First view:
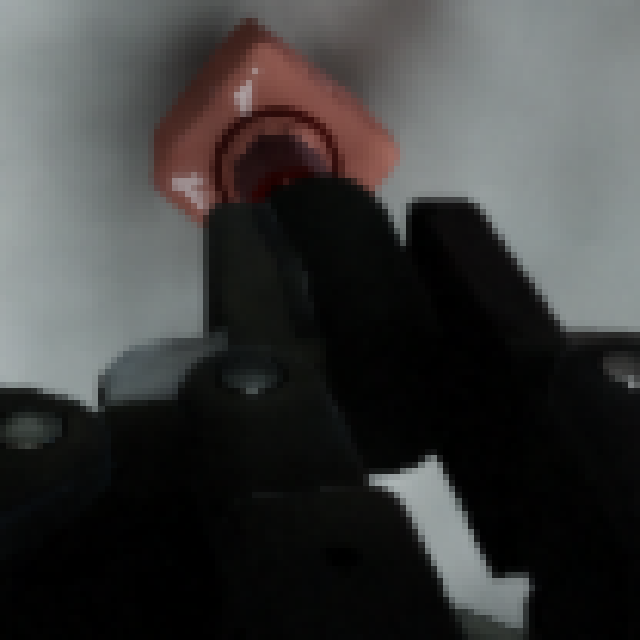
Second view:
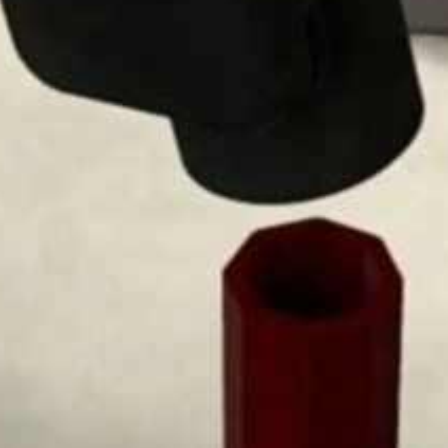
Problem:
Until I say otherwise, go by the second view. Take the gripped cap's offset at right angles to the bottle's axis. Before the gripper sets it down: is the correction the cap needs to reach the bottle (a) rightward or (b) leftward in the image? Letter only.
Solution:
a
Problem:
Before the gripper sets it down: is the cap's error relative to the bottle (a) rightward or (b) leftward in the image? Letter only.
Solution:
b
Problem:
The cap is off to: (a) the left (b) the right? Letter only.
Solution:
a
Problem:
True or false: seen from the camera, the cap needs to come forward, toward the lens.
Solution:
False
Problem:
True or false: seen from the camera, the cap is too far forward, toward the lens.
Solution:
True
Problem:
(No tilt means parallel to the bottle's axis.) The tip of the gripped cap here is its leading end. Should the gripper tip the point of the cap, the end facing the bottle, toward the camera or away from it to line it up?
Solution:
Away from it
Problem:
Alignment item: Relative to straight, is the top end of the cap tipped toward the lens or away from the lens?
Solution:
The top end is tipped 4° away from the lens.
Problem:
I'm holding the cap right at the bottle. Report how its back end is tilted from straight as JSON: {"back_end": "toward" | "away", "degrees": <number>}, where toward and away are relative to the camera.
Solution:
{"back_end": "away", "degrees": 4}
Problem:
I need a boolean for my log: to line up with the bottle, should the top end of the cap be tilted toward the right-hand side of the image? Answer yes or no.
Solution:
yes
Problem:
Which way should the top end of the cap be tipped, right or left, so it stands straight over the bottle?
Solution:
It should be tipped right.
